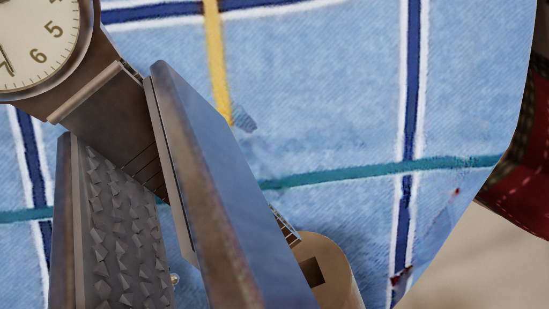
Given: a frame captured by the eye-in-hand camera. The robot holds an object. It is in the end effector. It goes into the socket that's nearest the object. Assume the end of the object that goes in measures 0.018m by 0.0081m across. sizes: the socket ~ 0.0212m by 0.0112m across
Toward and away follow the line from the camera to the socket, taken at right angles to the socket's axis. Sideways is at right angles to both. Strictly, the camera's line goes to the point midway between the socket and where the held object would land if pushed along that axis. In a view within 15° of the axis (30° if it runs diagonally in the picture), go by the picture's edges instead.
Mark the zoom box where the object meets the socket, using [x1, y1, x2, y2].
[230, 169, 370, 309]
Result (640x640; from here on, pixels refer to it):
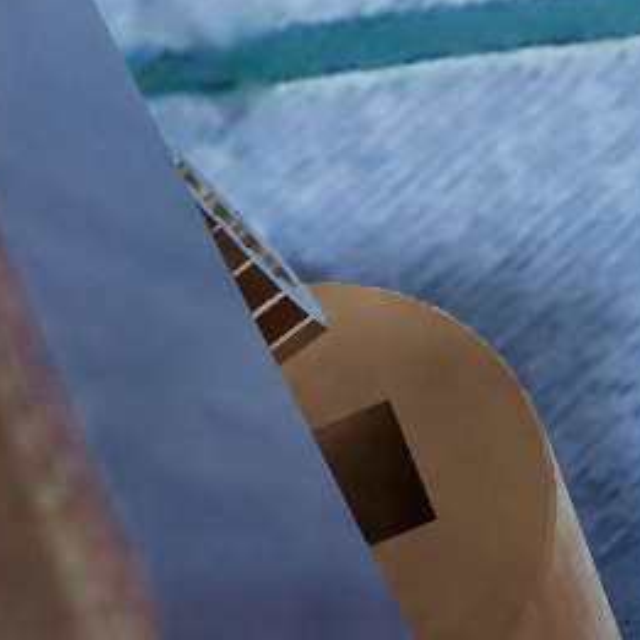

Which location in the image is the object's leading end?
(223, 392)

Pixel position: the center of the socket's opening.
(286, 510)

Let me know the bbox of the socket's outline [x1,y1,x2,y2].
[143, 398, 437, 626]

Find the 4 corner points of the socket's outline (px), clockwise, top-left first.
(143, 501), (389, 398), (437, 519), (179, 626)

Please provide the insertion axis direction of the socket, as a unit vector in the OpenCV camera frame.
[0.29, 0.65, 0.70]

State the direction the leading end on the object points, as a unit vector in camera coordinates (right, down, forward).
[0.54, 0.61, 0.58]

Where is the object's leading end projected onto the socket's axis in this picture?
(206, 371)

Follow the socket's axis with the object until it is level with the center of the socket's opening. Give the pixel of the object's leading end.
(302, 530)

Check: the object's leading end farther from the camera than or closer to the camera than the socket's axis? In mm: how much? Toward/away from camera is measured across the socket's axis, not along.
2 mm closer

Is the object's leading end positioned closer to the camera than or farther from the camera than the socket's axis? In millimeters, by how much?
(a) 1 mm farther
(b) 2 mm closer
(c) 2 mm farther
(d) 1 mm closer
b

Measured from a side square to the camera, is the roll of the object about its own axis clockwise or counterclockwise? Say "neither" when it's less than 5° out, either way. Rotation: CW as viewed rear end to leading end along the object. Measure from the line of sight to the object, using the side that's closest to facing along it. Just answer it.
Clockwise

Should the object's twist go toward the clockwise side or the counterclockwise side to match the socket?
clockwise

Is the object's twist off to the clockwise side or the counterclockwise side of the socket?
counterclockwise

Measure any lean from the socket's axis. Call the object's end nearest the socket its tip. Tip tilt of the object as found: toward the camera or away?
As found, the tip is tilted 9.5° toward the camera.

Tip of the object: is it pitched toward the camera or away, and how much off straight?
Toward, 9.5°

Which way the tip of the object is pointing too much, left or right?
It points too much to the right.

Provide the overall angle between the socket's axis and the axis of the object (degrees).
15.9
